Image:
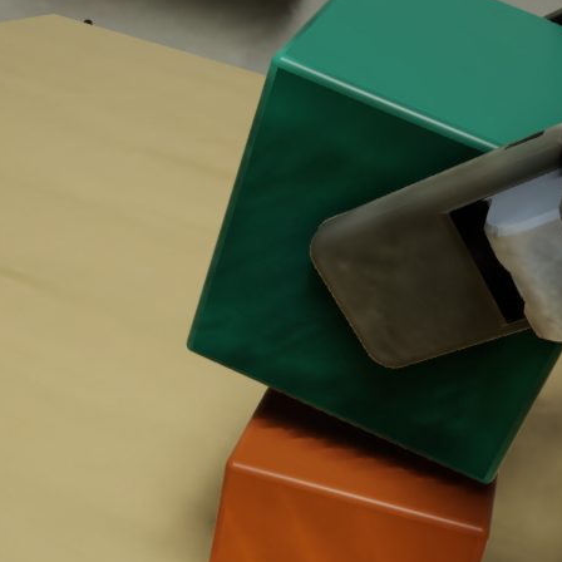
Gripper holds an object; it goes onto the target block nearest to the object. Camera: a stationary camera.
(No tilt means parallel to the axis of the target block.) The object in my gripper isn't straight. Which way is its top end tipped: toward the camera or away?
Toward the camera.

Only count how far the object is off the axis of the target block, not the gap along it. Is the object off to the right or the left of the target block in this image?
The left

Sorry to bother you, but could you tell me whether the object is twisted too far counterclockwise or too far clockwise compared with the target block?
Clockwise

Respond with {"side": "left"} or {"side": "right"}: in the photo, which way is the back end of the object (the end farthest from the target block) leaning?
{"side": "right"}

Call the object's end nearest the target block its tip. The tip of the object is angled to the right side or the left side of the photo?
It is angled to the left side.

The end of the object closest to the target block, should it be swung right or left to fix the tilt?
It should be swung right.

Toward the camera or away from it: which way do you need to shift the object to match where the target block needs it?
Toward

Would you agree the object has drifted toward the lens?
No

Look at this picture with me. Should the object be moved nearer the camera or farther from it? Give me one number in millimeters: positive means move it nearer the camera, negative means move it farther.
+14 mm
